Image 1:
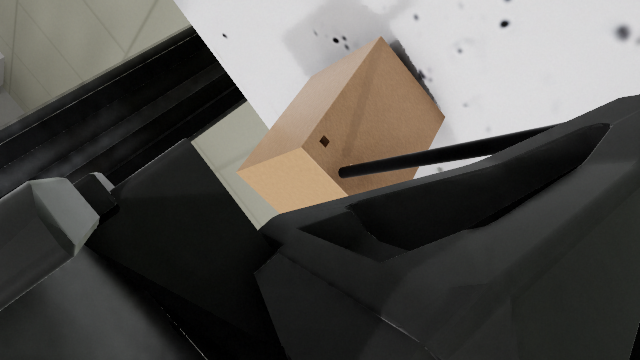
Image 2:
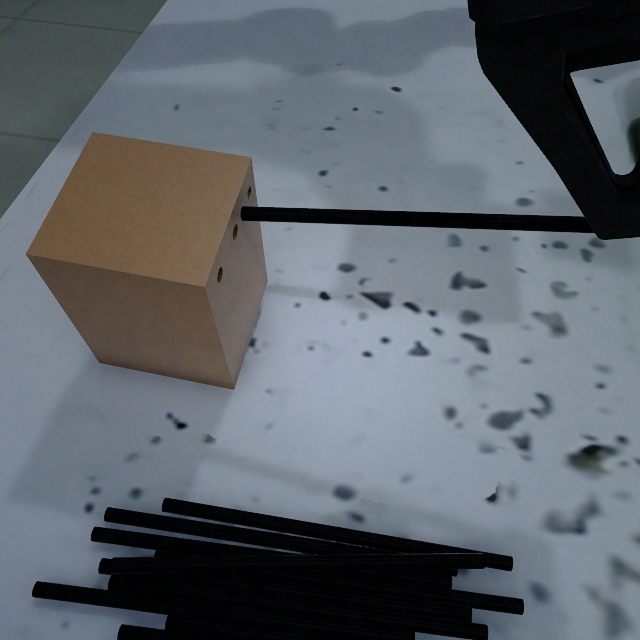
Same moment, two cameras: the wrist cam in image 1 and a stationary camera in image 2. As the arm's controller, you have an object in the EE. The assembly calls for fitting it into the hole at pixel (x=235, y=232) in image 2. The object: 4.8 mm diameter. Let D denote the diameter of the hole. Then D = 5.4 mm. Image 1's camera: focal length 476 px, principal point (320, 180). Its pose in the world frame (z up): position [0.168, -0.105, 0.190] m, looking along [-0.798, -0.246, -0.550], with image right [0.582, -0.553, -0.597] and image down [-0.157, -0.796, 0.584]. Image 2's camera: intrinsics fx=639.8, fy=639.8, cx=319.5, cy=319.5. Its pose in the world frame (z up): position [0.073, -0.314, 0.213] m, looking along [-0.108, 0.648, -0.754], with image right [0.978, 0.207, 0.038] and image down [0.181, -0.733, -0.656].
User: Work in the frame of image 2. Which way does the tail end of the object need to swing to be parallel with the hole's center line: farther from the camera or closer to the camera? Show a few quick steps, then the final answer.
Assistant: If it were straight, the object would be seen about 75° from end-on
It's seen about 71° from end-on
Its tail end leans 75 - 71 = 4° closer to the camera, so its leading end points farther from the camera
Final answer: Farther
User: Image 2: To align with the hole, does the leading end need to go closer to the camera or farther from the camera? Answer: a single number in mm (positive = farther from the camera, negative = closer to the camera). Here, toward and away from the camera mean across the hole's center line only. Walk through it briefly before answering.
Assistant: Image 2: leading end at (242, 213), hole at (235, 232)
Image 1: leading end at (343, 172), hole at (352, 170)
Let g be the gap along the axis, d the offset away from image 2's camera, and s the offset downward in image 2
s ≈ -6.5 mm
In image 2 it looks 1.5 mm out along the axis: 0.97 g + 0.26 d = 1.5
In image 1 it looks -0.2 mm across the axis (down is positive): -0.95 d + 0.31 s = -0.2
Solving: g = 2.1 mm, d = -1.9 mm
Final answer: 1.9
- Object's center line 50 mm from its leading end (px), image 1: (425, 158)
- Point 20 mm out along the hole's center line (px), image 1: (385, 161)
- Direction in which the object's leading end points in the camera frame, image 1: [-0.47, 0.08, 0.88]
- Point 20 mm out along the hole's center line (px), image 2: (293, 242)
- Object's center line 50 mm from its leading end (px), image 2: (394, 218)
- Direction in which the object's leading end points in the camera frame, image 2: [-0.98, -0.07, 0.21]
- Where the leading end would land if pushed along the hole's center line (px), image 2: (236, 212)
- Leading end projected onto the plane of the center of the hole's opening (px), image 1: (340, 173)
